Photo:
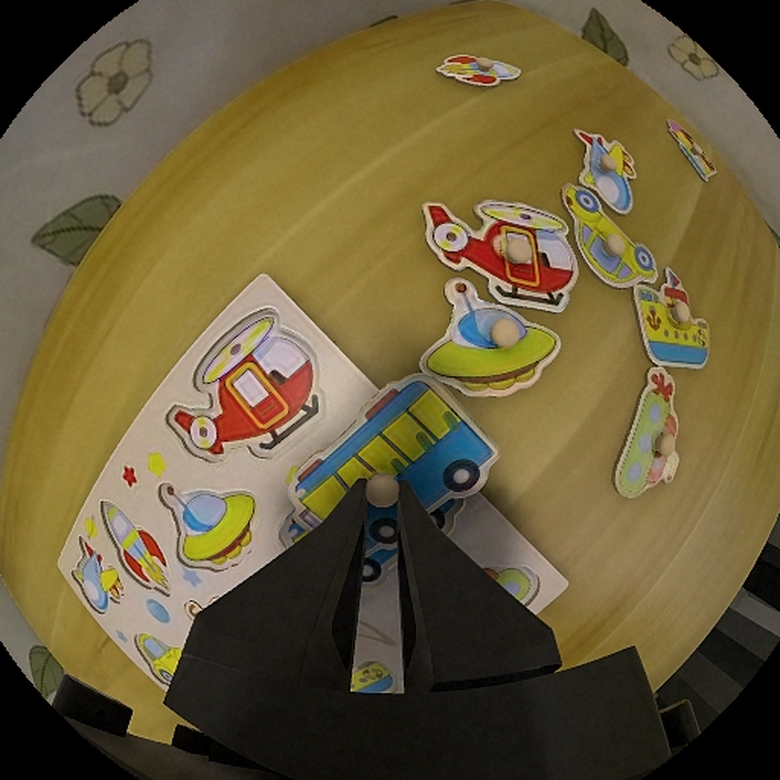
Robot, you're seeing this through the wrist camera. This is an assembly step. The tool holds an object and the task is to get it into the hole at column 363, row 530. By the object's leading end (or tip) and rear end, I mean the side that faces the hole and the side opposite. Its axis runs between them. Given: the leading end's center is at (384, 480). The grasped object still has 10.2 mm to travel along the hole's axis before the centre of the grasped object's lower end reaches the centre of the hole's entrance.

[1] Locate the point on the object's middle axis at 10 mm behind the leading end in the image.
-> (383, 494)

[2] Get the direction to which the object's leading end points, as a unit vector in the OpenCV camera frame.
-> [0.02, -0.23, 0.97]

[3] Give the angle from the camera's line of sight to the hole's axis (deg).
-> 24°

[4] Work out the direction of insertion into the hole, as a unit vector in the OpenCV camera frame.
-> [0.01, 0.03, 1.00]

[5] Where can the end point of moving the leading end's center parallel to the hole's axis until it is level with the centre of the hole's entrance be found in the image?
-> (385, 474)

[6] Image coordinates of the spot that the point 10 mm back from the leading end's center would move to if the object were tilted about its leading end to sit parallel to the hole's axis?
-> (384, 487)

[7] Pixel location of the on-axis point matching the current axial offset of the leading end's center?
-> (361, 540)

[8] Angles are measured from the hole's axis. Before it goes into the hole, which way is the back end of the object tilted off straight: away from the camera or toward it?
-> The back end is tilted 15° away from the camera.

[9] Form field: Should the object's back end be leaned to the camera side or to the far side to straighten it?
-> The back end should be leaned 15° to the camera side.

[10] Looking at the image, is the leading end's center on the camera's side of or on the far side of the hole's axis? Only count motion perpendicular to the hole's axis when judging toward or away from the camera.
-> Camera's side

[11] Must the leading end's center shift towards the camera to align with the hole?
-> No

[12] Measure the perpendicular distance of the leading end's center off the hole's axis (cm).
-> 2.67 cm

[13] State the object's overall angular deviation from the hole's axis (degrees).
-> 15°
